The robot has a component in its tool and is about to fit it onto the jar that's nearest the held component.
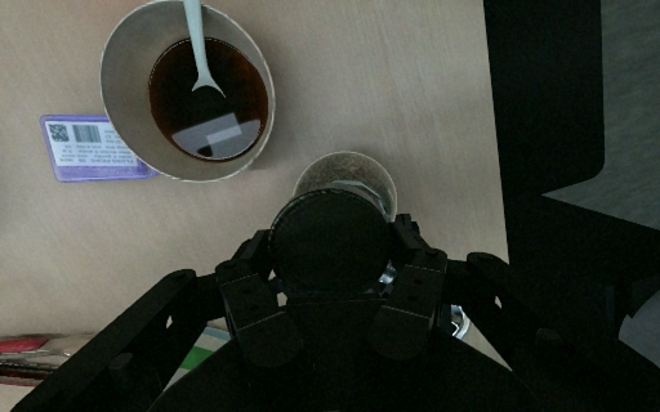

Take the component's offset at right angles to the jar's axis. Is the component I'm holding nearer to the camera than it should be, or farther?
It's nearer than it should be.
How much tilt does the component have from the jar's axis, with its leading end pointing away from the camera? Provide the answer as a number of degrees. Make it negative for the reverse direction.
0
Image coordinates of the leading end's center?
x=331, y=237
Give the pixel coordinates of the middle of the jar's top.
x=345, y=228
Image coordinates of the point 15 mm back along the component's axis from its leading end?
x=331, y=248
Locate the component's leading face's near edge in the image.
x=321, y=182
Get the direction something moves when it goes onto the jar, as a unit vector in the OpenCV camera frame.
[-0.03, -0.28, 0.96]
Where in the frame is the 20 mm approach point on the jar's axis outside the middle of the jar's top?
x=348, y=239
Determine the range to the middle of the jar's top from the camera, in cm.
18.0 cm
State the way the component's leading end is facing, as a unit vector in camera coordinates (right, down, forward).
[-0.03, -0.28, 0.96]
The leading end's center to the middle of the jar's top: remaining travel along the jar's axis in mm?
20.8 mm
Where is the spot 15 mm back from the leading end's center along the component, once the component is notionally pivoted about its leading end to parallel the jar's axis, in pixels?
x=332, y=248
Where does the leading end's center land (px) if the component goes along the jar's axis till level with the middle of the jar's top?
x=330, y=225
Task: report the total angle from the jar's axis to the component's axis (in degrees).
0°
